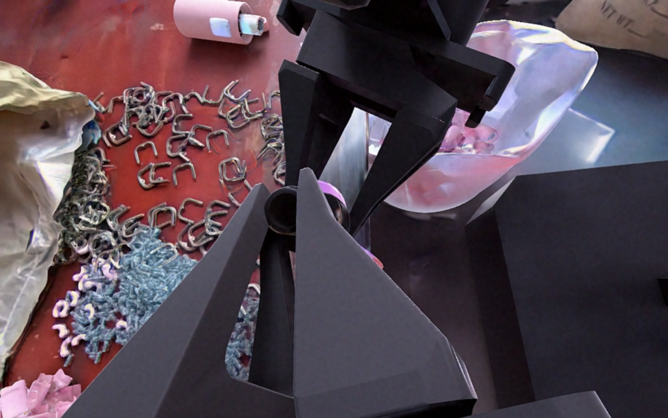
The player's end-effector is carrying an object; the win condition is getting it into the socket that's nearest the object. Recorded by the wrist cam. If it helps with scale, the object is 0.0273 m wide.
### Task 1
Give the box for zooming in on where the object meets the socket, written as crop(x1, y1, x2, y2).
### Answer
crop(240, 100, 400, 260)
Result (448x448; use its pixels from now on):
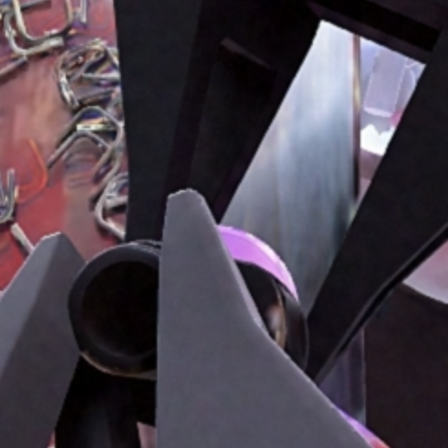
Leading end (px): (228, 344)
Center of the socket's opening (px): (208, 309)
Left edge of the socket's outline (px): (129, 312)
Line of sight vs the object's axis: 13°
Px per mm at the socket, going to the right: 5.7
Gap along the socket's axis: 4.0 mm
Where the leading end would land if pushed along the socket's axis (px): (231, 349)
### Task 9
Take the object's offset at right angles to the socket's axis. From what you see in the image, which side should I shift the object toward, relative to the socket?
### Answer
The left
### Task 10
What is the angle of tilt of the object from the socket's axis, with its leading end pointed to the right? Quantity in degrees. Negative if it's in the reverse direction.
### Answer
4
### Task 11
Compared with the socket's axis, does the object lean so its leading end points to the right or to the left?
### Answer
Right
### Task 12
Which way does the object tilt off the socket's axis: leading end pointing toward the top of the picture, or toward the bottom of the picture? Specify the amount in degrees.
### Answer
8° up
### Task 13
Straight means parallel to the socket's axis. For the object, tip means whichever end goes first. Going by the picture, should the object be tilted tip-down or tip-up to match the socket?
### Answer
tip-down
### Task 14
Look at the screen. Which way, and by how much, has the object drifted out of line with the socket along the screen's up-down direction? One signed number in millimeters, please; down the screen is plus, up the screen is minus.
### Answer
+7.1 mm
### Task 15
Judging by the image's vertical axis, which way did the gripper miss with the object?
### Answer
Down
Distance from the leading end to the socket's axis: 8.2 mm
